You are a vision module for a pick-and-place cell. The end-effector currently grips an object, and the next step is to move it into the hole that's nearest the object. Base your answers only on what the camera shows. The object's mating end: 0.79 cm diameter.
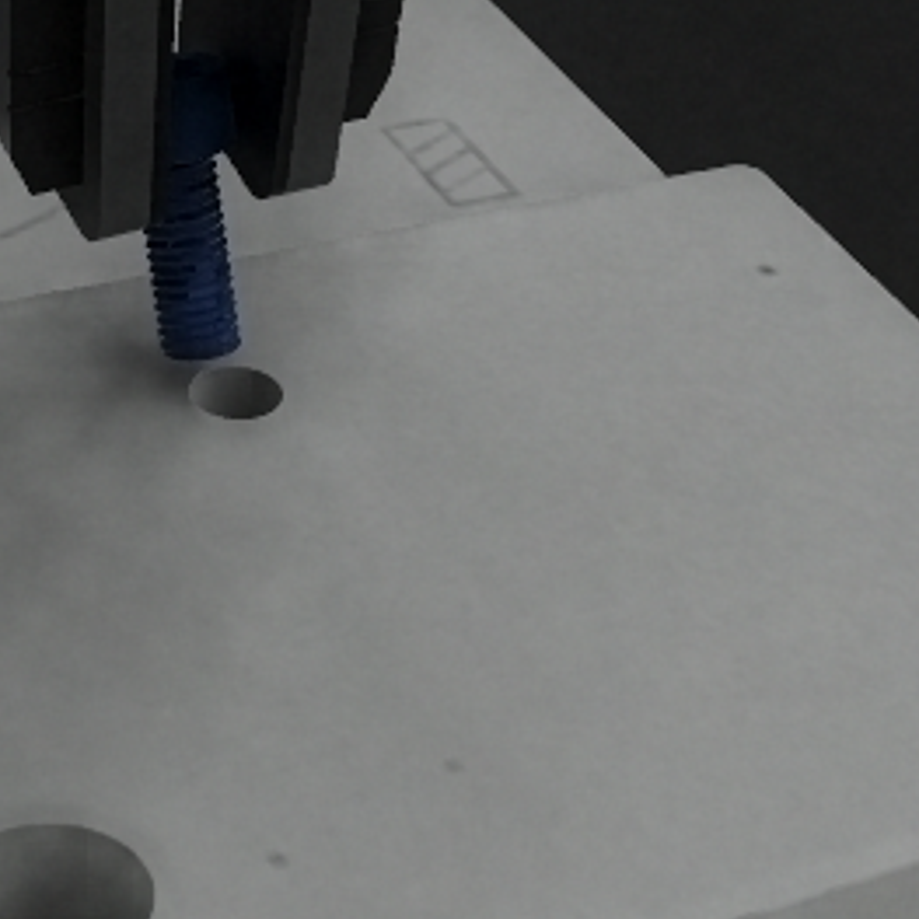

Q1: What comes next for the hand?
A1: Swing the object's back end 10° to the right and 16° nearer to the camera, pivoting on its leading end. Shift the object 4 mm to the right and 2 mm nearer to the camera. Then push it straight in.

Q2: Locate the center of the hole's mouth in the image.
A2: [236, 391]

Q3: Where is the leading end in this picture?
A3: [201, 347]

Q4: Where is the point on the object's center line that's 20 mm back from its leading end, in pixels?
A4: [172, 148]

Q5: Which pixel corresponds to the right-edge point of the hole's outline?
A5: [282, 394]

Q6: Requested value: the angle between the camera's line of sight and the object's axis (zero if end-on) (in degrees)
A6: 72°

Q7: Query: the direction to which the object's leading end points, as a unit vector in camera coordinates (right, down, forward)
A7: [0.08, 0.89, 0.45]

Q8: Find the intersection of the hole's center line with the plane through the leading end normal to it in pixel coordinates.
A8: [237, 362]

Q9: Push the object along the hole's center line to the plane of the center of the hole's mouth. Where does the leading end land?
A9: [200, 377]
